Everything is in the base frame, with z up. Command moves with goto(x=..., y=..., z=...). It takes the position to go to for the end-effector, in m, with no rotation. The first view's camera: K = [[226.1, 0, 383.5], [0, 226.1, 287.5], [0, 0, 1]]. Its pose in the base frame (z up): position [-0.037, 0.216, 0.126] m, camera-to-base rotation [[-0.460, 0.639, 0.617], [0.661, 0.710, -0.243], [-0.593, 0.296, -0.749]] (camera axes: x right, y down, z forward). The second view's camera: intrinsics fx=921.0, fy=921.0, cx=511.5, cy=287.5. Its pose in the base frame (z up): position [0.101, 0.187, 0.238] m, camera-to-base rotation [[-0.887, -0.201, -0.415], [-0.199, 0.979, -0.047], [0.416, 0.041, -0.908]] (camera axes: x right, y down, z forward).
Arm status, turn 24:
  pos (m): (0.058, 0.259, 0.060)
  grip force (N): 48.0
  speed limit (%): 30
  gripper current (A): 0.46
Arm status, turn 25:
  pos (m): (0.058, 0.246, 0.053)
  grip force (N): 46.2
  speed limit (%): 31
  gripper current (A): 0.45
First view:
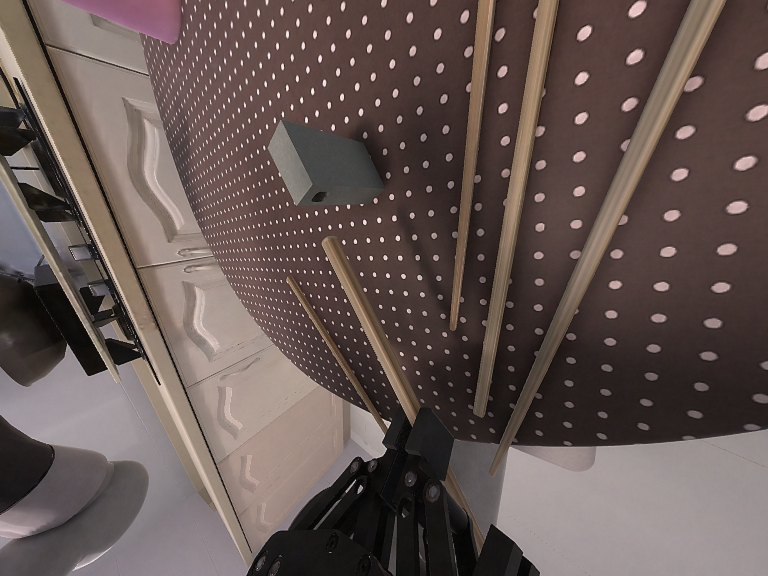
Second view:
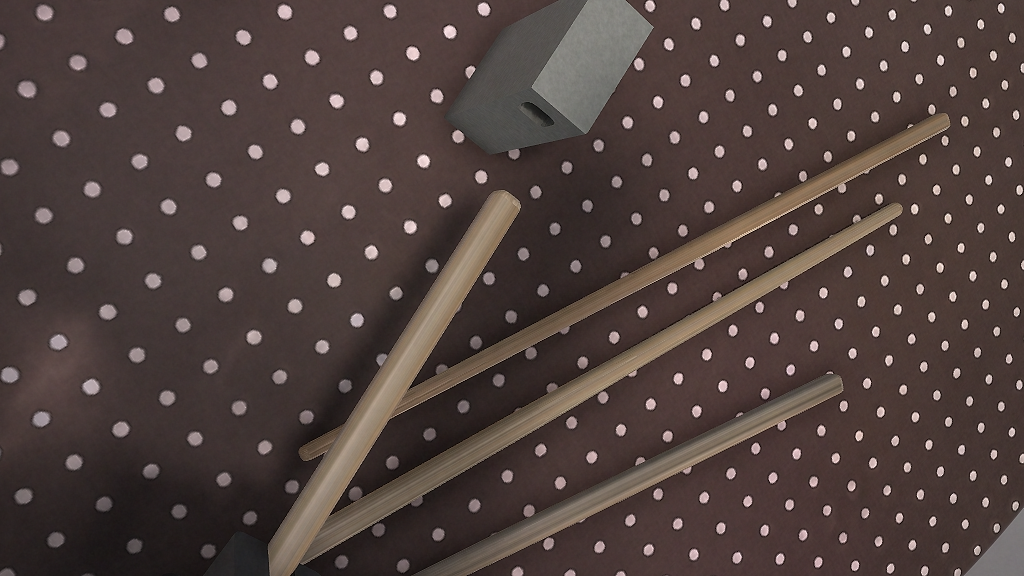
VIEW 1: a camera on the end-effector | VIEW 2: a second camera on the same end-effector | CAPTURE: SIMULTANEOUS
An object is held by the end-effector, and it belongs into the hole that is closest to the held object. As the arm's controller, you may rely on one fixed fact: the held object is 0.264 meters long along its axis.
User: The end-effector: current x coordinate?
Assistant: 0.058 m
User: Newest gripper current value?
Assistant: 0.45 A
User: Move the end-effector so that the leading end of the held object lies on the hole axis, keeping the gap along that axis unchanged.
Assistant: goto(x=0.060, y=0.245, z=0.044)
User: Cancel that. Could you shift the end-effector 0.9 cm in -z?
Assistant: goto(x=0.058, y=0.246, z=0.044)
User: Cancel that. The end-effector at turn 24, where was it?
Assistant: (0.058, 0.259, 0.060)
